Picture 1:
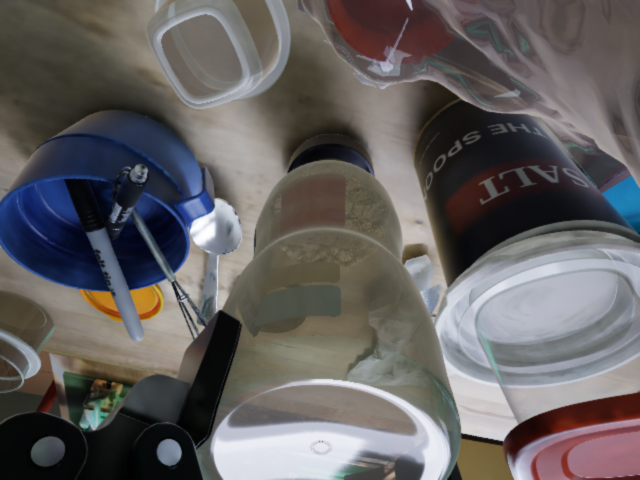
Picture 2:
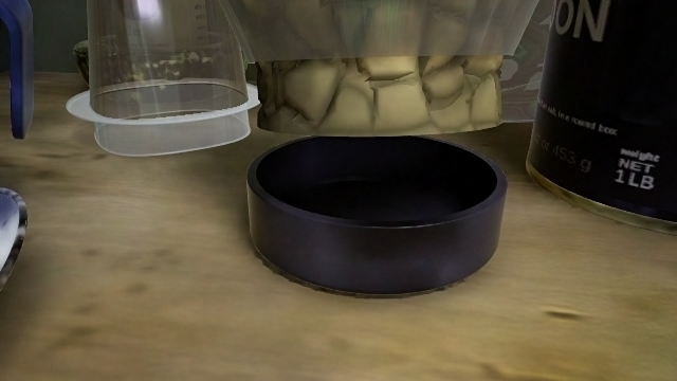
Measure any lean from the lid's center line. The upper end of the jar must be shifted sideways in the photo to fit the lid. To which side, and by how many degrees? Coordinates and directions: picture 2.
Right, 2°
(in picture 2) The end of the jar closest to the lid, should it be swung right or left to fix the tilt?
It should be swung left.
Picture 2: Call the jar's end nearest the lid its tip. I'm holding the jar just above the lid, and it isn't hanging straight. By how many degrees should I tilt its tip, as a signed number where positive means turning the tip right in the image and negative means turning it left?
-2°
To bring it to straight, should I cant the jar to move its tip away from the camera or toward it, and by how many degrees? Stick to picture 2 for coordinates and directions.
Tip away from the camera, 10°
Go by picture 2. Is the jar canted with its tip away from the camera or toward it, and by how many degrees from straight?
Tip toward the camera, 10°
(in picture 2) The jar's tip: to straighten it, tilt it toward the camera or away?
Away, by 10°.
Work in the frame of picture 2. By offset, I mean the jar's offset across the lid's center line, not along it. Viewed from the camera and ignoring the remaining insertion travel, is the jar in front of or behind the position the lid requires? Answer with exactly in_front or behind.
in_front
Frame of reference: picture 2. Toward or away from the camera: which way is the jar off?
Toward the camera
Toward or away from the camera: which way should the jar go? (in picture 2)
Away from the camera
